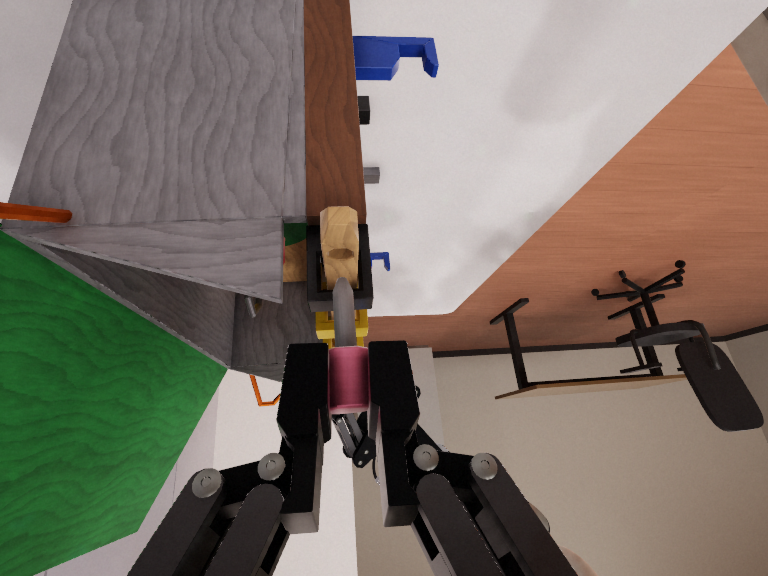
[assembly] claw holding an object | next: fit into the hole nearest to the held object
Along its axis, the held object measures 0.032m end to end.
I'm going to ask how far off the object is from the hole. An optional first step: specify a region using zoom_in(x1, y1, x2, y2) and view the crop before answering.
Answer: zoom_in(270, 230, 440, 400)
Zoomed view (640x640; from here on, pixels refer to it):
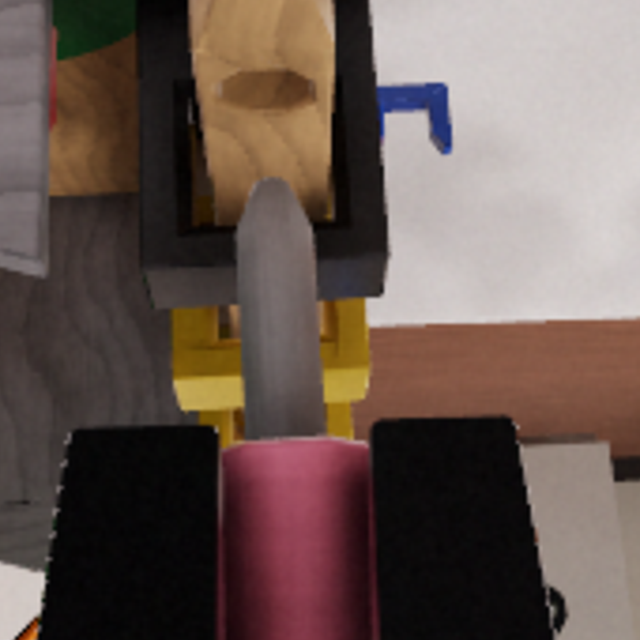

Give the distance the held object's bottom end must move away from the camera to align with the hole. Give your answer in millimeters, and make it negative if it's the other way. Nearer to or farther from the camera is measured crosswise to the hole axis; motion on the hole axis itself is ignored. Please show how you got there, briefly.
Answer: Leading end at [270, 181], hole at [265, 93]
Gap along the axis ≈ 5.4 mm
Pushed straight in, it lands at [267, 108]
Its miss has a component of 15.9 px away from the camera
Scale that way ≈ 6.66 px/mm
Offset = 15.9 / 6.66 = 2.4 mm
Final answer: -2.4

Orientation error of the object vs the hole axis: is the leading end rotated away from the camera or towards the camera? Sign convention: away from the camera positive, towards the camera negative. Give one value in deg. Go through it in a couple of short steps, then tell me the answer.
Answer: Leading end at [270, 181]
20 mm back along its center line: [288, 477]
If it were straight, that would be at [285, 479]
The difference has a component of 1.3 px towards the camera
At about 3.36 px/mm, that's 1.3 / 3.36 = 0.4 mm
Its rear end leans asin(0.4 / 20) = 1° that way, so its leading end points away from the camera
Final answer: 1

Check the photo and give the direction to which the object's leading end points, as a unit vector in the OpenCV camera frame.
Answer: [-0.09, -0.92, 0.38]
